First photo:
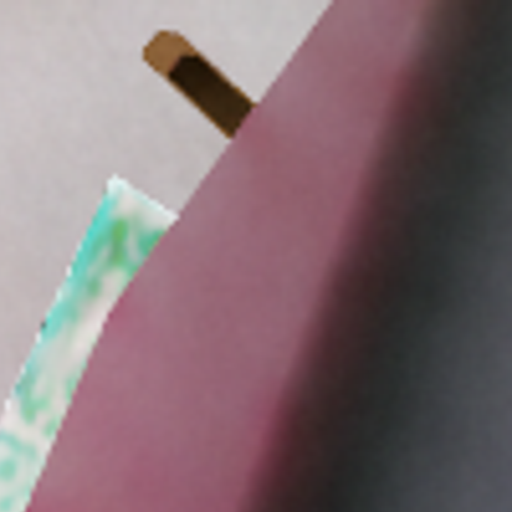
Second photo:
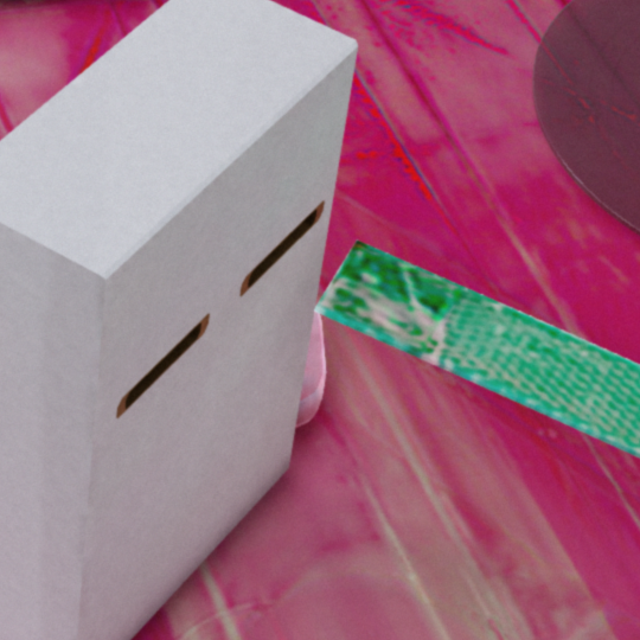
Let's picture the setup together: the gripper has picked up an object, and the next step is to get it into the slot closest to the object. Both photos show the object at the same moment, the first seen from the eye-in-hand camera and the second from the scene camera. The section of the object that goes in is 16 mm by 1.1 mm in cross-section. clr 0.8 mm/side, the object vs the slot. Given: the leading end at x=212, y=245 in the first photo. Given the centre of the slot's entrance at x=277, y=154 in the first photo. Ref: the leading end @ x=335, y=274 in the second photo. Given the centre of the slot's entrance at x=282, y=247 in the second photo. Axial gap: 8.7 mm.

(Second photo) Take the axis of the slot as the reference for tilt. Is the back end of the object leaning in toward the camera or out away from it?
away
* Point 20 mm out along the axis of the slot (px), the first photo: x=124, y=368
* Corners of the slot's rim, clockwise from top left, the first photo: x=186, y=44, x=391, y=234, x=365, y=260, x=163, y=73
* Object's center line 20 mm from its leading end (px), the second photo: x=466, y=337
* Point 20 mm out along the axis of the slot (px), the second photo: x=406, y=310
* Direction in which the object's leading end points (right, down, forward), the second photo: [-0.88, -0.44, 0.18]
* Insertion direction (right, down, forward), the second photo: [-0.81, -0.44, 0.38]
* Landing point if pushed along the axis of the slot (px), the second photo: x=282, y=247
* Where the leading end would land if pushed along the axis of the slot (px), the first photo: x=277, y=154
